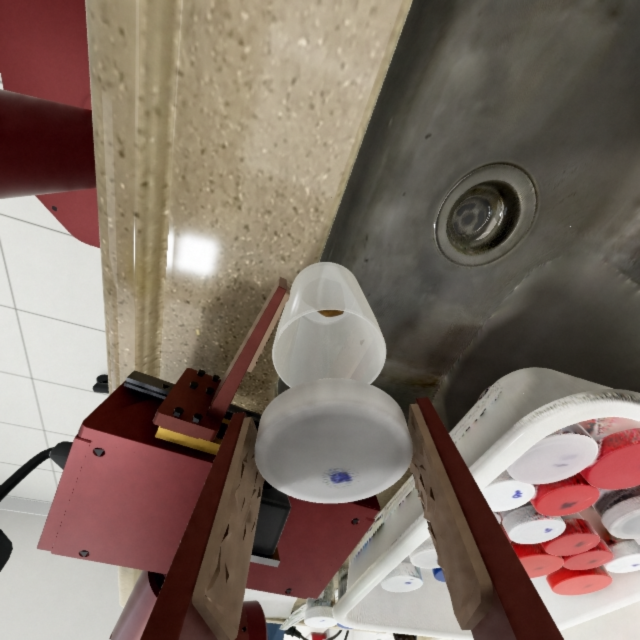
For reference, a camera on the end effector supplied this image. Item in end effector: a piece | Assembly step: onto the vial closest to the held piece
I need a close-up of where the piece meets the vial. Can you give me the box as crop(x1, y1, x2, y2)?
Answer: crop(170, 320, 440, 590)
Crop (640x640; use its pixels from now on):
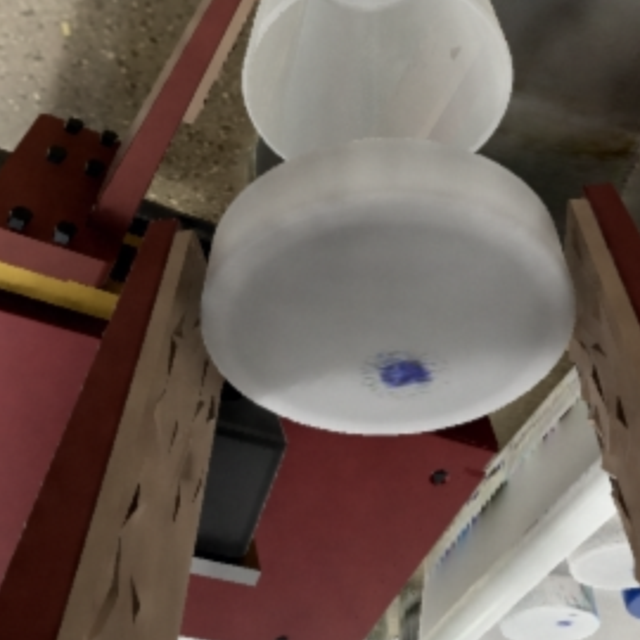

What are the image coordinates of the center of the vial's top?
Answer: [377, 91]

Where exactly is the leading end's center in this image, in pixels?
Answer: [384, 268]

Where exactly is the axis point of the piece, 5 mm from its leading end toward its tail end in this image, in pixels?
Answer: [386, 303]

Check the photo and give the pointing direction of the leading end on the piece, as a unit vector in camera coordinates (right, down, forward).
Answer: [-0.01, -0.48, 0.88]

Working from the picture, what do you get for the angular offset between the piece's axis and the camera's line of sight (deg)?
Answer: 51.4 degrees

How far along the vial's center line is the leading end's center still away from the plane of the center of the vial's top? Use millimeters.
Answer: 21.3 mm

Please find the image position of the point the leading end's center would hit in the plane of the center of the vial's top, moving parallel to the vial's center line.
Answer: [378, 150]

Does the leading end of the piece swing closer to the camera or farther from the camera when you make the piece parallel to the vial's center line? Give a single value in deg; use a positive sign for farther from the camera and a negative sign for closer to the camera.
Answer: -1.0

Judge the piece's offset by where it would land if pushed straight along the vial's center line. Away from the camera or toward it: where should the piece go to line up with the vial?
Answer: Toward it

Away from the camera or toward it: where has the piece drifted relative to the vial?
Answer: Away from it

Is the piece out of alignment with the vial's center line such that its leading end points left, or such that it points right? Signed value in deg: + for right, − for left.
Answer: -0.3
